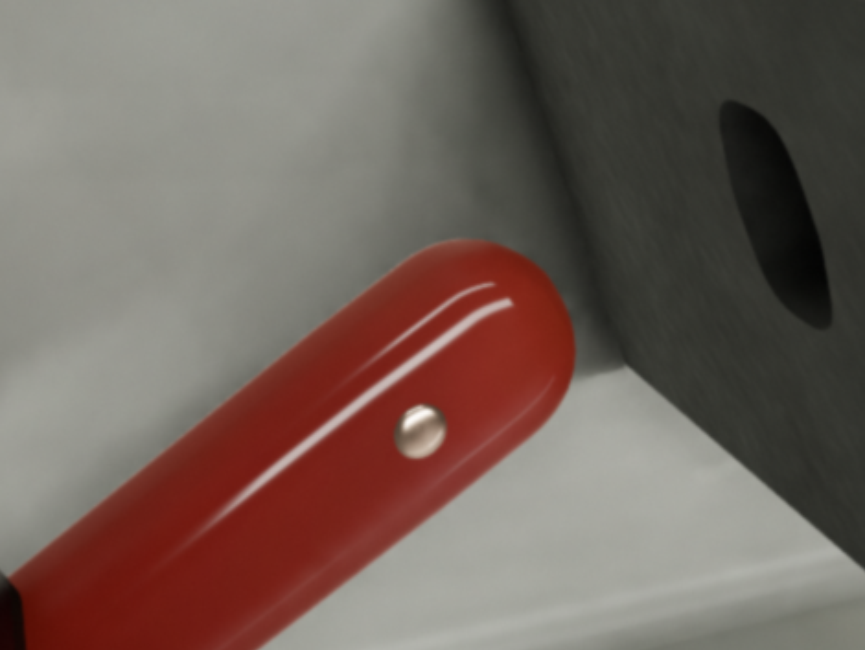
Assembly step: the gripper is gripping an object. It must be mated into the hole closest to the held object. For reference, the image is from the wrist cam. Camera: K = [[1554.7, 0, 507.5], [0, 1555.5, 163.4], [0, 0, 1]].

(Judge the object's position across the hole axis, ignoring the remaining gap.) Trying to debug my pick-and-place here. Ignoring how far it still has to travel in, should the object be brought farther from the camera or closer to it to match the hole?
Closer
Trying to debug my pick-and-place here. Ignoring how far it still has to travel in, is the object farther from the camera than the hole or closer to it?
Farther
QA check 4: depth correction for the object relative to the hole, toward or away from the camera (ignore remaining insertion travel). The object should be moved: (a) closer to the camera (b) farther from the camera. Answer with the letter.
a
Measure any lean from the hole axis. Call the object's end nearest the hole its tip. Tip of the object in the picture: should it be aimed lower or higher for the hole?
lower
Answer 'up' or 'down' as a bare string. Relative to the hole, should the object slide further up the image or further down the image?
down
